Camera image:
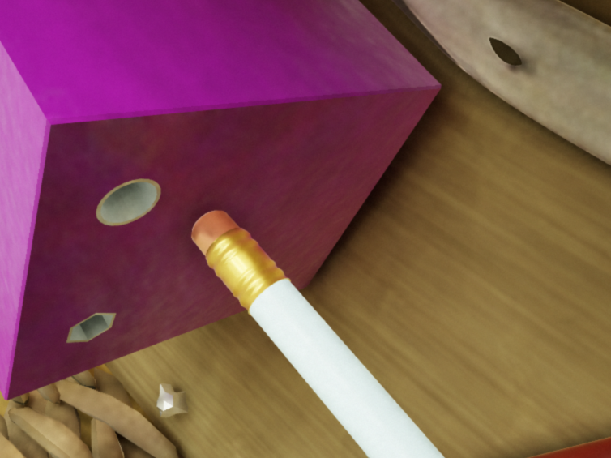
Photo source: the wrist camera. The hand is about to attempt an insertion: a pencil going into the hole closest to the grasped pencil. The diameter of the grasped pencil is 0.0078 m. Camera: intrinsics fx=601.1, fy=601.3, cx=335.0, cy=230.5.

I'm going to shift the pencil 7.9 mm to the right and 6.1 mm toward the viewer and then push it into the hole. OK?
No. That move goes the wrong way. Tilt the pencil's tail end 6° to the left, pivoting on its leading end. Move the pencil 7.9 mm to the left and 6.1 mm toward the viewer. Then push it straight in.
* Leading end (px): (206, 222)
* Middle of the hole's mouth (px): (129, 202)
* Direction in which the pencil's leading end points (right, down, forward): [-0.65, -0.68, 0.33]
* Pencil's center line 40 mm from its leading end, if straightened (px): (357, 446)
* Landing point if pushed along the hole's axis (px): (187, 194)
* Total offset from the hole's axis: 10.0 mm
